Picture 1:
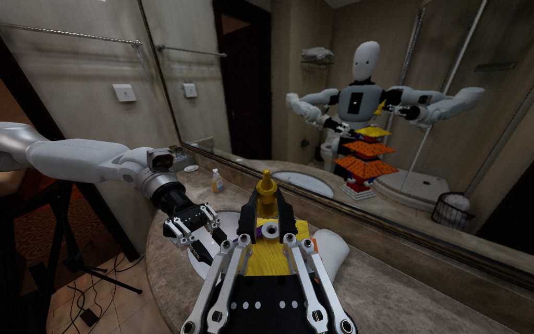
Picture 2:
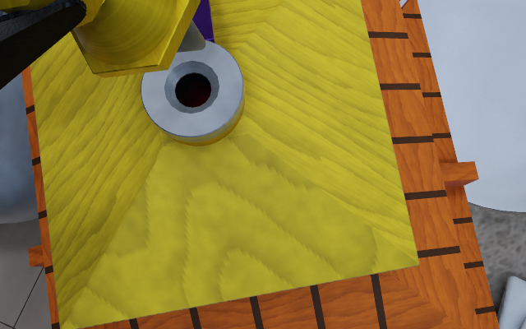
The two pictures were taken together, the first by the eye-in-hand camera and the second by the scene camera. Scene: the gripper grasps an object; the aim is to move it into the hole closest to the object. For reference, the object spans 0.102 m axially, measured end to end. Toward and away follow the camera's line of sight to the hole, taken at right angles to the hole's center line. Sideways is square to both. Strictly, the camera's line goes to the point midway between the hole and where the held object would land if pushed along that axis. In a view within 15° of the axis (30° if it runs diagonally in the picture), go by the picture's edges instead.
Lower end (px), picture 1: [267, 218]
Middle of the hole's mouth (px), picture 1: [271, 229]
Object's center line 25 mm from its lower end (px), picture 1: [267, 209]
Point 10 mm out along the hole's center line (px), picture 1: [271, 224]
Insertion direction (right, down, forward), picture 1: [0.04, 0.89, 0.45]
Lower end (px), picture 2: [200, 44]
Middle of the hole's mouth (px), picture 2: [191, 87]
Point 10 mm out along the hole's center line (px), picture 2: [186, 75]
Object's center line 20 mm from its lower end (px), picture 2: [163, 25]
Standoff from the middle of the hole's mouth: 15.5 mm
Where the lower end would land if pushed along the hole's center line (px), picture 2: [207, 64]
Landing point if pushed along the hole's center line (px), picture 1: [268, 226]

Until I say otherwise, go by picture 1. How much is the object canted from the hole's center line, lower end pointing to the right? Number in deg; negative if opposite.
-0.9

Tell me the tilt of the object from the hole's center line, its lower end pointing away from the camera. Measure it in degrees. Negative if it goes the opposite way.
20.2

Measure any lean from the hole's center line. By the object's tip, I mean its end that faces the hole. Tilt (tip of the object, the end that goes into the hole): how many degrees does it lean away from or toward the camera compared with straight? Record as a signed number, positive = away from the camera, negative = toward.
20.2°

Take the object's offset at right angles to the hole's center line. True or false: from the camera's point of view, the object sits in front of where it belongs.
False

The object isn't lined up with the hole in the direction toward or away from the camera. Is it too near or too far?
Too far
